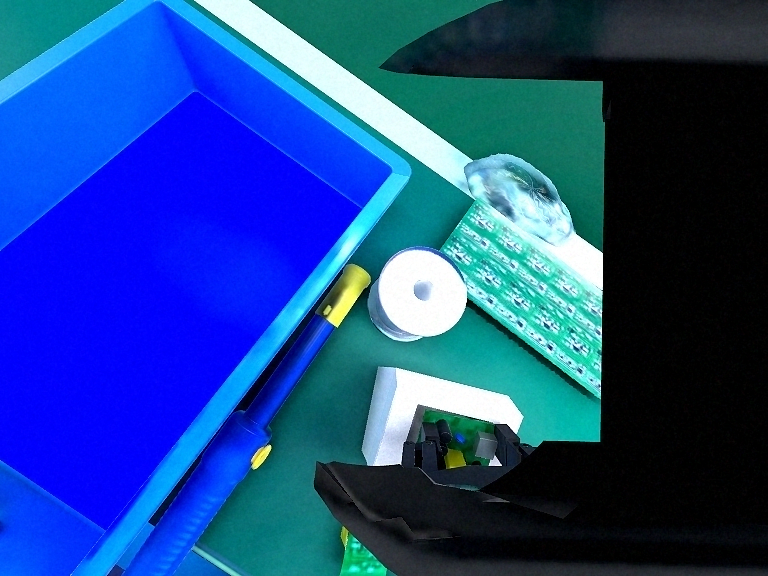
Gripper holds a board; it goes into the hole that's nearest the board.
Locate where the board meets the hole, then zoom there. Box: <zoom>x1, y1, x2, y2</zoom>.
<zoom>380, 380, 570, 570</zoom>
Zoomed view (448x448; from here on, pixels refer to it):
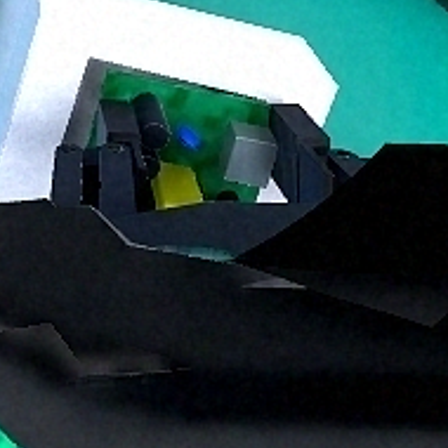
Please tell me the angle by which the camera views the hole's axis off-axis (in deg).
39 degrees
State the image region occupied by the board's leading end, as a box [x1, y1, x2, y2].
[74, 68, 284, 222]
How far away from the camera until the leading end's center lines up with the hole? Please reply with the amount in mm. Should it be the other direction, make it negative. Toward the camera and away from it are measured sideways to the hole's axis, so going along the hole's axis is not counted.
-2
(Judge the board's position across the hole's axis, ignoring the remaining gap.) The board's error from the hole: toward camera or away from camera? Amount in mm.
Away from camera, 2 mm.
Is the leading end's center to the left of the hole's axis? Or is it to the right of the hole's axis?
right
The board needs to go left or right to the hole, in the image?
Left
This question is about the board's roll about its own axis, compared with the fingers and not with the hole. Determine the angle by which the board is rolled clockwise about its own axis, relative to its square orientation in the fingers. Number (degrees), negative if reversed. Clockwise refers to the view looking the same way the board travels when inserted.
11
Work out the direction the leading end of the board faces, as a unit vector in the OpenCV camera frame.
[0.01, -0.18, 0.98]
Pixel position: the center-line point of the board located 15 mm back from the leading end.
(191, 187)
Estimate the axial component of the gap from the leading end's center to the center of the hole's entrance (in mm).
3 mm
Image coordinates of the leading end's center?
(178, 147)
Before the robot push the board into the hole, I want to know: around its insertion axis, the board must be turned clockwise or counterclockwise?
Clockwise
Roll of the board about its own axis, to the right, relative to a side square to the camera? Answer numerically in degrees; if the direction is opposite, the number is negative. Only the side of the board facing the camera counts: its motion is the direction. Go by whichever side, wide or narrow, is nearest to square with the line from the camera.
31
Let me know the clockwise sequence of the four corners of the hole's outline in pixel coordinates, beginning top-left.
(89, 56), (267, 100), (223, 218), (50, 177)
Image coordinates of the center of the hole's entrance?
(157, 139)
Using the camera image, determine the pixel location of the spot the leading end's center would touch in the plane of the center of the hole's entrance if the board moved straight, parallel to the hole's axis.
(176, 140)
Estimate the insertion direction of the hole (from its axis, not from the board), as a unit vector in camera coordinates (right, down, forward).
[0.00, -0.20, 0.98]
